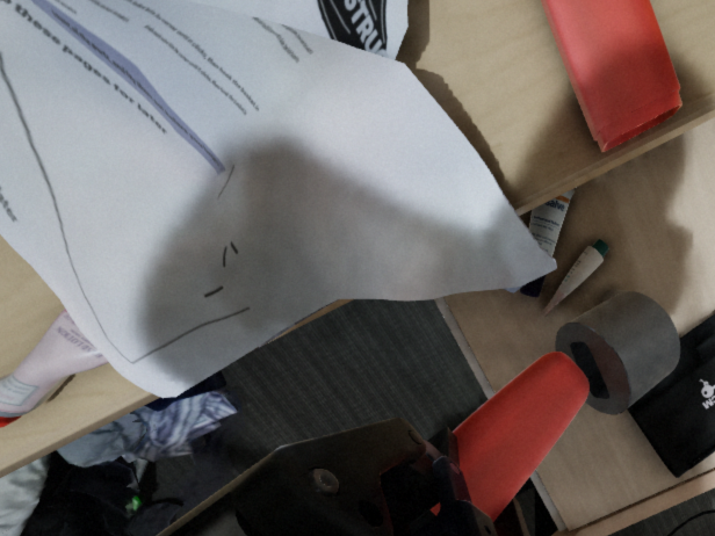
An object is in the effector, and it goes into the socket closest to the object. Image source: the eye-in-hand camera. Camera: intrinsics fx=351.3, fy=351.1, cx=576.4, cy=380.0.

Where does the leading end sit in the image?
[573, 366]
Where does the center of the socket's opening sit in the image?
[589, 371]
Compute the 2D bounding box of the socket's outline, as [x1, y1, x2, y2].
[567, 340, 612, 399]
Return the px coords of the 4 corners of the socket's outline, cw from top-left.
[567, 343], [586, 340], [612, 399], [592, 397]
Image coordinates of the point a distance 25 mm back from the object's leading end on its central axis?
[547, 394]
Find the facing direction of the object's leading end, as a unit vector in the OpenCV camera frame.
[0.58, -0.65, 0.49]
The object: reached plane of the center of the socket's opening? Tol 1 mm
no
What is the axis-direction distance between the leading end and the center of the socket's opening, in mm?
7.6
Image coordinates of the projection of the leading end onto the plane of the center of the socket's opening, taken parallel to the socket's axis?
[582, 360]
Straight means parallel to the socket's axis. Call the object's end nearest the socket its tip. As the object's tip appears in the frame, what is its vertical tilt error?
Tip tilted up
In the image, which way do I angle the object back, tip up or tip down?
Tip down
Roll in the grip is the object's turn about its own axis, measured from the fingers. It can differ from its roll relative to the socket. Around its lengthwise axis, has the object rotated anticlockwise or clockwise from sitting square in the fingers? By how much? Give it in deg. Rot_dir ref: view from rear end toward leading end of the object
15° anticlockwise
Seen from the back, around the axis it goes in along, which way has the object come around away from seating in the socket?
Counterclockwise
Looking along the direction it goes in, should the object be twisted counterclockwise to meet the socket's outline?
No.
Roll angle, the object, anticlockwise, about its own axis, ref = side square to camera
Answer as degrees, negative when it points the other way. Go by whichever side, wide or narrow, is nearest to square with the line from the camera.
-10
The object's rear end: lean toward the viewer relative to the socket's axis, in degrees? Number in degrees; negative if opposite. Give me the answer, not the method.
1
